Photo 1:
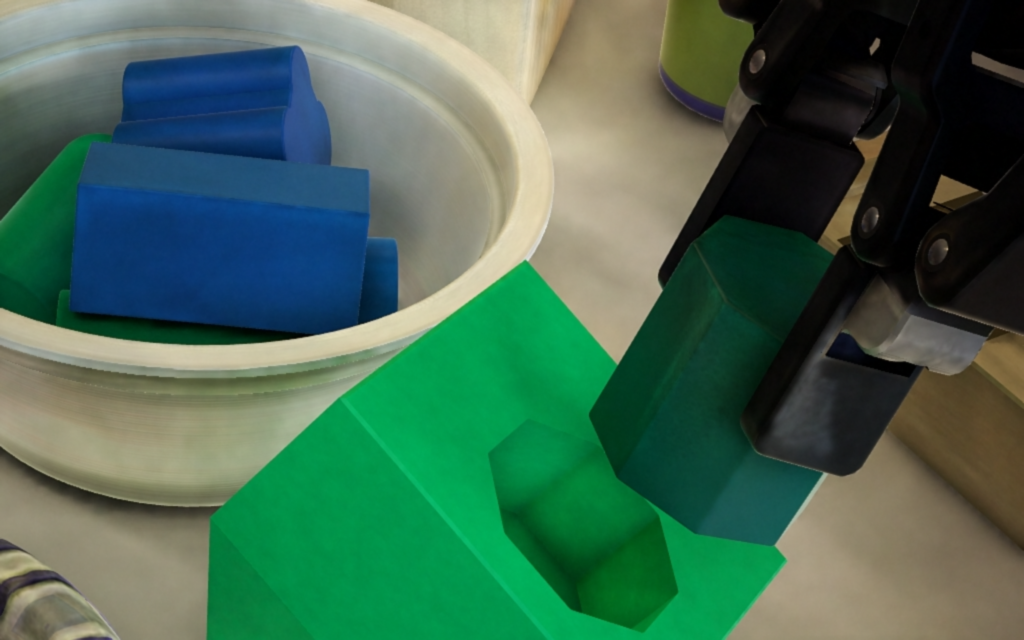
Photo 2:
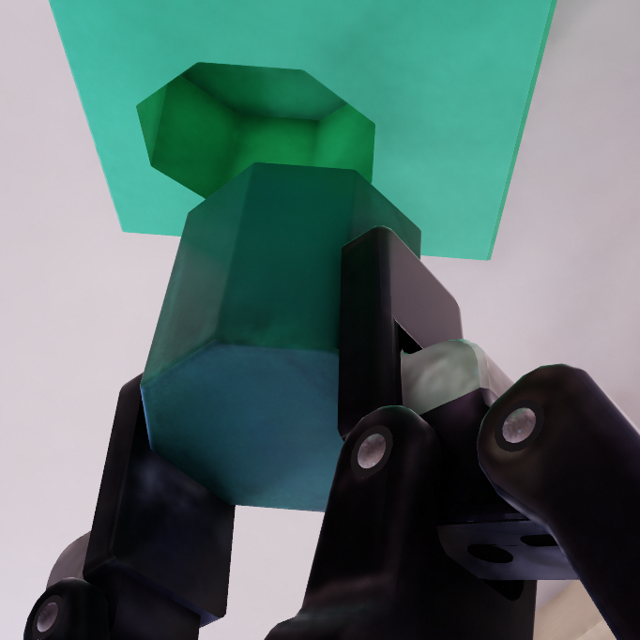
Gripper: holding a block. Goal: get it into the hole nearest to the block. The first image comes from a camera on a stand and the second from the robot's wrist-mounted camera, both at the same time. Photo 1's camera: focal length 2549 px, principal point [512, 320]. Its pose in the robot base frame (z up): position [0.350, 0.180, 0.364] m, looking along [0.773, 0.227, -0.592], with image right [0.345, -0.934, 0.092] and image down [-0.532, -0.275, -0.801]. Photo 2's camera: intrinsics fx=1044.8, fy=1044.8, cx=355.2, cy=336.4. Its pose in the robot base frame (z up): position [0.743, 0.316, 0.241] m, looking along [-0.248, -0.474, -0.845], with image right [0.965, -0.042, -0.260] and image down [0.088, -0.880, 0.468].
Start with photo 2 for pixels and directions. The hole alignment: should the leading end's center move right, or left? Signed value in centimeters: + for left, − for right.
+1.04
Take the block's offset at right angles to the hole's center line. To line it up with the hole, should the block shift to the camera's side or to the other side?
the camera's side
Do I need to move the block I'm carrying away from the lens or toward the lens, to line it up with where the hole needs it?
I need to move it toward the lens.
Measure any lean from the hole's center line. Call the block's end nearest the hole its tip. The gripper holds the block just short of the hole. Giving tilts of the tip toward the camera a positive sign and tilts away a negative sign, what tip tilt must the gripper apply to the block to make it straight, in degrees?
+16°
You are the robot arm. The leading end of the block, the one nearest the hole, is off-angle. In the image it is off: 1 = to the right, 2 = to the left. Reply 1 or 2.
1
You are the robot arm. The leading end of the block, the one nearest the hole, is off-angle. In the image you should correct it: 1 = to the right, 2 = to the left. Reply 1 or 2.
2
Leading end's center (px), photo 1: [695, 464]
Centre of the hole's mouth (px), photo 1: [584, 523]
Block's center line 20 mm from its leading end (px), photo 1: [750, 377]
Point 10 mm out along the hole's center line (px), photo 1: [622, 492]
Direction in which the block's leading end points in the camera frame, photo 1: [-0.43, 0.76, 0.49]
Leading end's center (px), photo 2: [304, 255]
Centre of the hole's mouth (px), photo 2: [258, 146]
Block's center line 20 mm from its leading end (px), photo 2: [291, 340]
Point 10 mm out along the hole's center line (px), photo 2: [251, 192]
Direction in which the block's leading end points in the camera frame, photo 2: [0.07, -0.72, 0.69]
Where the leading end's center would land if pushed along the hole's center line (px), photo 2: [315, 166]
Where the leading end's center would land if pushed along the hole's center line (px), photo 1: [623, 522]
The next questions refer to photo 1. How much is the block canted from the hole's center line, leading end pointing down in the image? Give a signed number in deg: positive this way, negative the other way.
+16
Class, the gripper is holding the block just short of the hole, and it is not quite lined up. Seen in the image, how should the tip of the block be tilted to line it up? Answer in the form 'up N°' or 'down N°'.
up 16°
